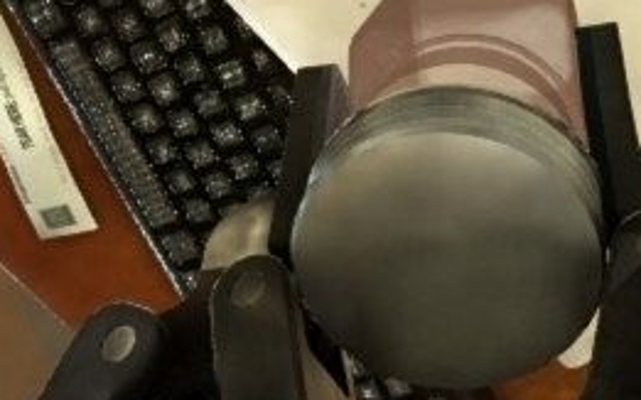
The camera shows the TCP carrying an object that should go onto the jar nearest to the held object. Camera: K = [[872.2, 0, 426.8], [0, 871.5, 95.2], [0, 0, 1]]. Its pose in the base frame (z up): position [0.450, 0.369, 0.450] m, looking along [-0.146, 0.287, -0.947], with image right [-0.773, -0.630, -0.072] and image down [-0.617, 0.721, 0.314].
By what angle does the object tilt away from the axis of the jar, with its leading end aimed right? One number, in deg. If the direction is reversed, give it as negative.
+1

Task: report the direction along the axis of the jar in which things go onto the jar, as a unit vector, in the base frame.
[0.00, 0.00, -1.00]

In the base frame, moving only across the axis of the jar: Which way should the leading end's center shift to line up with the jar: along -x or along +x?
+x

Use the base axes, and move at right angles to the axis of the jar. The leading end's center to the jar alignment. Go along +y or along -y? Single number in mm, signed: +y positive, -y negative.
-1.4

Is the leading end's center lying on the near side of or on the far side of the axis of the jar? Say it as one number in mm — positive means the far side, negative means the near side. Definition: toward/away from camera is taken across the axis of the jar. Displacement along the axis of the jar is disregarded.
+1.7

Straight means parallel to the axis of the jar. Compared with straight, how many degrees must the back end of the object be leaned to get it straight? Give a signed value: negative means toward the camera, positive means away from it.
-7°

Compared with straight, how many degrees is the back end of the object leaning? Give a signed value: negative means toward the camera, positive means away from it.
+7°

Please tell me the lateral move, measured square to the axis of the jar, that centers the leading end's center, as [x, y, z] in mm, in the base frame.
[1.0, -1.4, 0.0]

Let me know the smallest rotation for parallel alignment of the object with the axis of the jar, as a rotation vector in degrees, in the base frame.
[6, 3, 0]

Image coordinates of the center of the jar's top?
(458, 180)

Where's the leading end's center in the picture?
(455, 221)

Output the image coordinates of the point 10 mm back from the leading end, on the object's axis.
(450, 262)

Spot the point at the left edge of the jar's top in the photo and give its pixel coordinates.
(339, 168)

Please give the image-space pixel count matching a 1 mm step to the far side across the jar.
5.9

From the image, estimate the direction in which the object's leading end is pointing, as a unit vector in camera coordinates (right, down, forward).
[0.10, -0.43, 0.90]

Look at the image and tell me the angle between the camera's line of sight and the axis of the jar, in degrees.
24

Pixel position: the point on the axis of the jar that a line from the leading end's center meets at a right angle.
(456, 210)

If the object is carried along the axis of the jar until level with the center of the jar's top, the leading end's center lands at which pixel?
(458, 190)

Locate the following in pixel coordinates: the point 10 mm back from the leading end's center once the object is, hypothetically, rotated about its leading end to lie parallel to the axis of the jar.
(452, 254)
